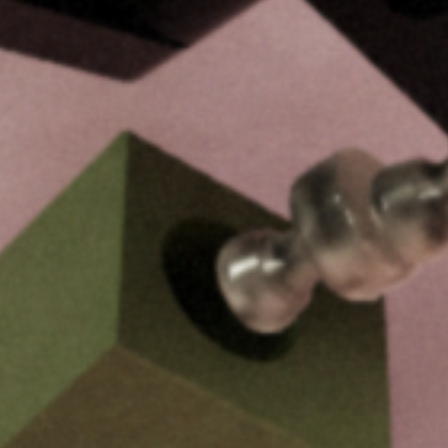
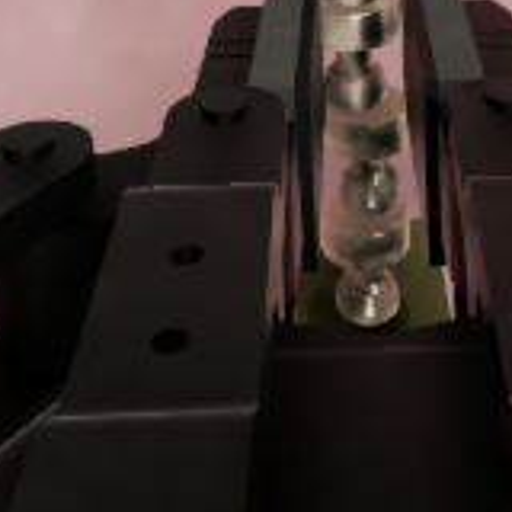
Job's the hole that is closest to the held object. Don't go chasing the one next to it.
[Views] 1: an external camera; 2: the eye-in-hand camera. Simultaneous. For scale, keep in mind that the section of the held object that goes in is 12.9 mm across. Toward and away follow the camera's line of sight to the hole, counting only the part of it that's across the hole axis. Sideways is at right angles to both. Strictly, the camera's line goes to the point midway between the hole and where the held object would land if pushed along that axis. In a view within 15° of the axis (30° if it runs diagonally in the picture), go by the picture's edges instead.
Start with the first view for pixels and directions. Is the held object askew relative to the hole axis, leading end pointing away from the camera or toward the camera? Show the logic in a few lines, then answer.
If it were straight, the held object would be seen about 55° from end-on
It's seen about 62° from end-on
Its rear end leans 62 - 55 = 7° away from the camera, so its leading end points toward the camera
So: Toward
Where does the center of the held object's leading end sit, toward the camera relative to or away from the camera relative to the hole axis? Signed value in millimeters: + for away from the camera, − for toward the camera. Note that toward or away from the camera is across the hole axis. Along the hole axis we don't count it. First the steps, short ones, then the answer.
The first view: leading end at [240, 293], hole at [230, 288]
The second view: leading end at [368, 310], hole at [356, 318]
Let g be the gap along the axis, d the offset away from the first view's camera, and s the offset downward in the first view
s ≈ 0.9 mm
In the first view it looks 0.4 mm out along the axis: 0.82 g + 0.57 d = 0.4
In the second view it looks 1.8 mm across the axis (right is positive): -0.86 d + 0.5 s = 1.8
Solving: g = 1.6 mm, d = -1.6 mm
So: -1.6
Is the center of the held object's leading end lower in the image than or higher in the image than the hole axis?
Lower
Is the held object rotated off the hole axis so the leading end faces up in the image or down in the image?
Up
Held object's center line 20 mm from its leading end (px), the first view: [416, 190]
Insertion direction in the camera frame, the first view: [-0.59, 0.56, 0.58]
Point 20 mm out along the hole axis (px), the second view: [352, 214]
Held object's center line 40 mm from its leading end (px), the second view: [358, 57]
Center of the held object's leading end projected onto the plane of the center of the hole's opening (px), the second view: [368, 317]
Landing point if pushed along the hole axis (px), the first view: [230, 302]
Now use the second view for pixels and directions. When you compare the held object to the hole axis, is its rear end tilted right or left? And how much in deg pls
0°
